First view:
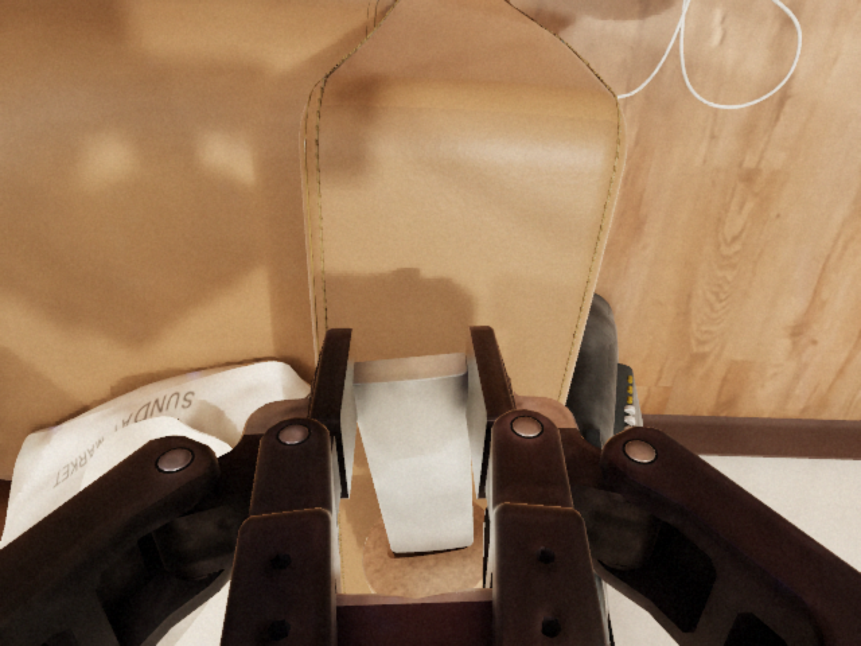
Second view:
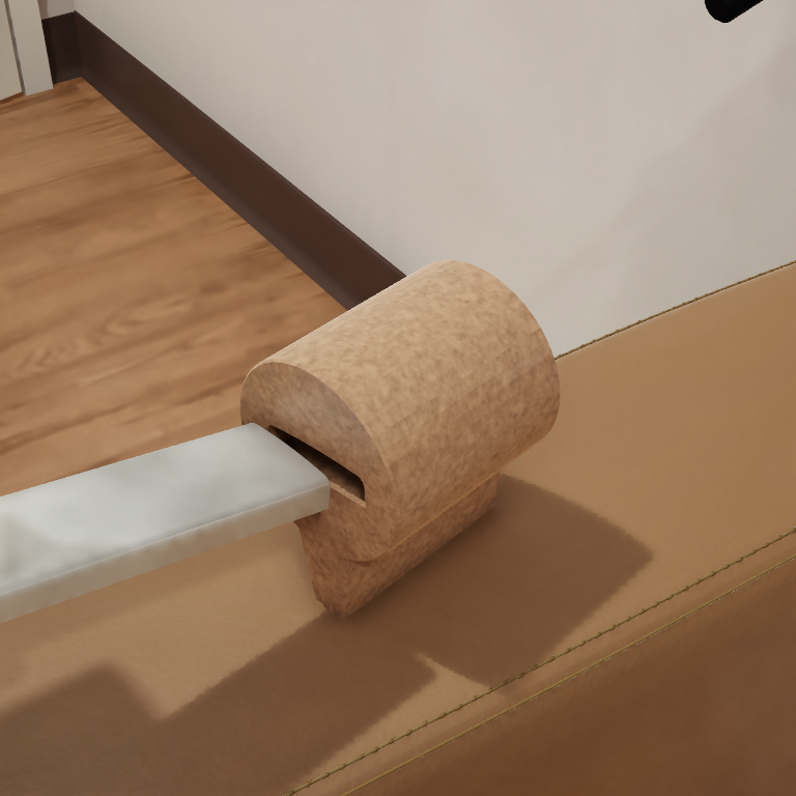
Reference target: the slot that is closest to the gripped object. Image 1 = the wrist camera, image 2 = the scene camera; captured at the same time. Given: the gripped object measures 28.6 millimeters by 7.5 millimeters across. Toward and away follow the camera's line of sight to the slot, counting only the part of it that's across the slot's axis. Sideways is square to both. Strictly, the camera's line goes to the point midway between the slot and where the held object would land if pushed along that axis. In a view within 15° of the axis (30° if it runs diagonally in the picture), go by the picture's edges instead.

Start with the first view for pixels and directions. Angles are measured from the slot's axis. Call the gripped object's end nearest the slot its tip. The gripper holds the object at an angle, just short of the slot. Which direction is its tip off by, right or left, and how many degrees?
Left, 4 degrees

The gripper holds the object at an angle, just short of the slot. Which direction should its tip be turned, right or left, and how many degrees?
Right, 4 degrees

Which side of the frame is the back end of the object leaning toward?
Right

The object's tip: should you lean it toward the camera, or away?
toward

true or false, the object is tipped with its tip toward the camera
false

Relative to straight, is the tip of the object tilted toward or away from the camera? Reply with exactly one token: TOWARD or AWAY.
AWAY

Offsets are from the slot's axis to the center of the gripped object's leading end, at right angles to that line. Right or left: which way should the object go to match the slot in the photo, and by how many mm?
Left, 1.7 mm

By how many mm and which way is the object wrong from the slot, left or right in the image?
1.7 mm right

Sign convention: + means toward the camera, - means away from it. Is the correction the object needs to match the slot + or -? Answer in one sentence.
The correction is -.

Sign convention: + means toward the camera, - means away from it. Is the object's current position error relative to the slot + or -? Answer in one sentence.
The error is +.
